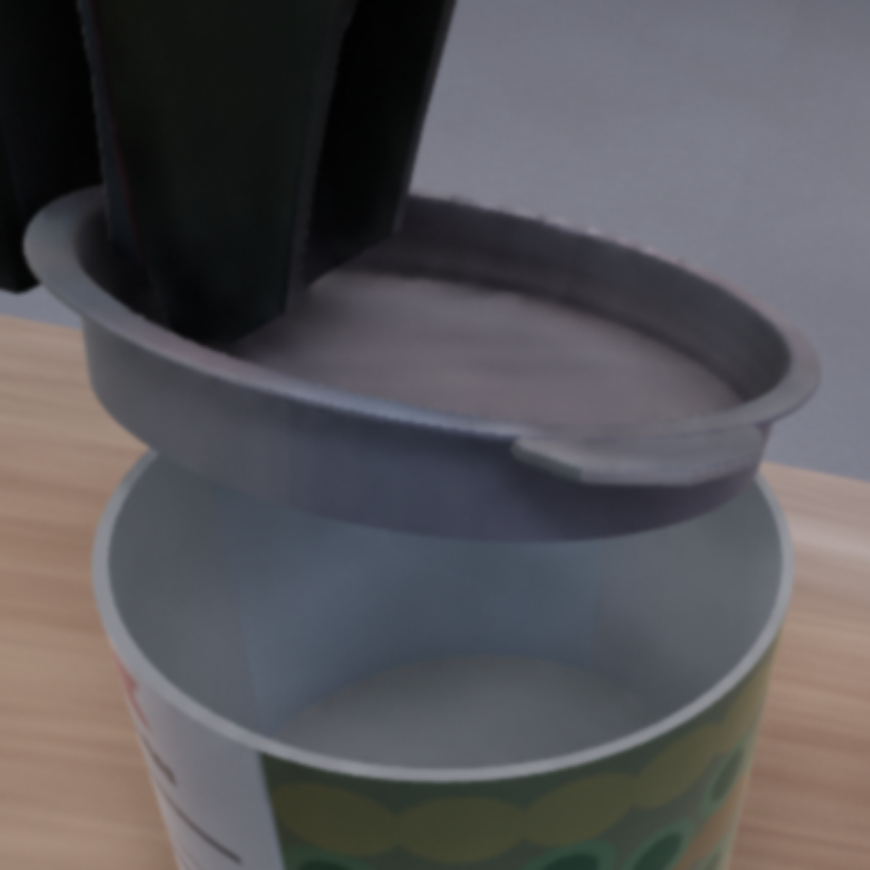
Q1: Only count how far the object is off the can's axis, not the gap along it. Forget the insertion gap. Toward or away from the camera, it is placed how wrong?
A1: Too far away from the camera
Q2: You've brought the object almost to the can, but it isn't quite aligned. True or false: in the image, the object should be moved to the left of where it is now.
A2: False
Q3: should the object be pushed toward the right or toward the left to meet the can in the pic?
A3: toward the right
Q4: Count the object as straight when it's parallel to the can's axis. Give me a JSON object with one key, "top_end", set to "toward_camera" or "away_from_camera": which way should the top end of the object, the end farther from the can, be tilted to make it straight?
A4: {"top_end": "toward_camera"}
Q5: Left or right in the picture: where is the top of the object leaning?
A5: Right
